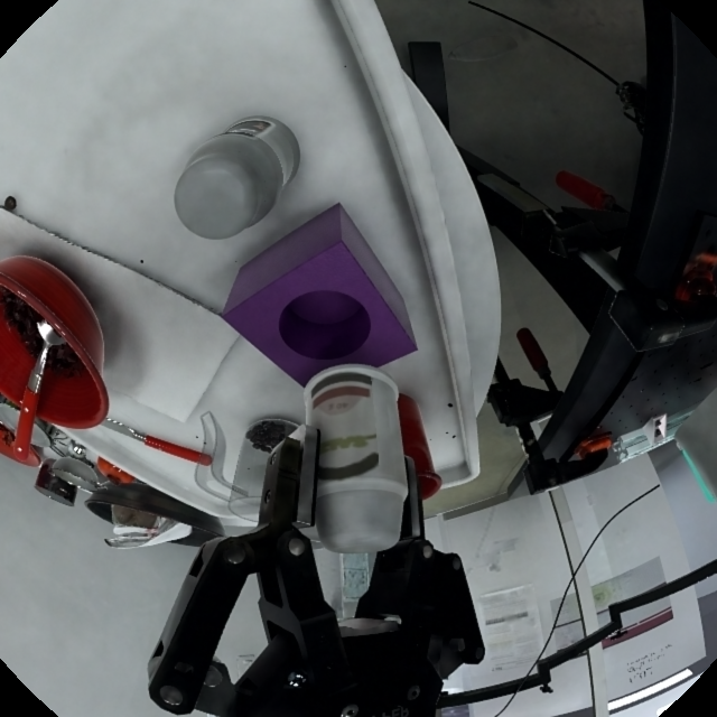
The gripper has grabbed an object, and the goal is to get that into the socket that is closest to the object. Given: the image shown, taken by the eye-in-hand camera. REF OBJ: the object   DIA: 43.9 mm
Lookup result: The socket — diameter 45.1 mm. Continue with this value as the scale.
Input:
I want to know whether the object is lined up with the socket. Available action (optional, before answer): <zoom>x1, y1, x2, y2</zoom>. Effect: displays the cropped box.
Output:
<zoom>130, 200, 520, 590</zoom>
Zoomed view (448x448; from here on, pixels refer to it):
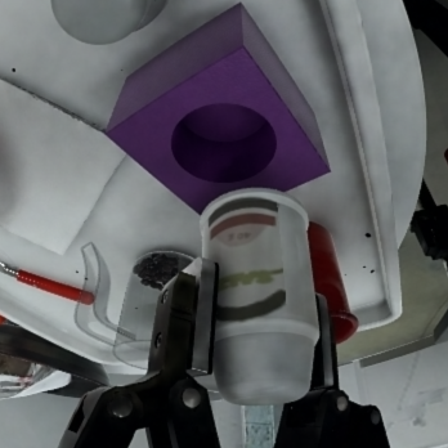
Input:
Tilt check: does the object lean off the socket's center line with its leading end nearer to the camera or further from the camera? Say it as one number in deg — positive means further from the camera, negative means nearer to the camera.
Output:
+1
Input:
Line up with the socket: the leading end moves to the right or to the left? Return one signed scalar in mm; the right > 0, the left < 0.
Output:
-11.5
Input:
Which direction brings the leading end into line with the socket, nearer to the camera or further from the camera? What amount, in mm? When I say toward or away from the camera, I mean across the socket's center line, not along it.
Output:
16.9 mm nearer
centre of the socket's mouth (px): (223, 146)
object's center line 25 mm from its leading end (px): (257, 276)
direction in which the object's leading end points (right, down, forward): [-0.06, -0.72, 0.69]
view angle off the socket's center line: 42 degrees
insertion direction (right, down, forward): [-0.07, -0.73, 0.68]
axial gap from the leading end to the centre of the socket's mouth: 27.9 mm
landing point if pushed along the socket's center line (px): (250, 173)
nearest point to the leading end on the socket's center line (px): (223, 196)
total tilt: 1 degree
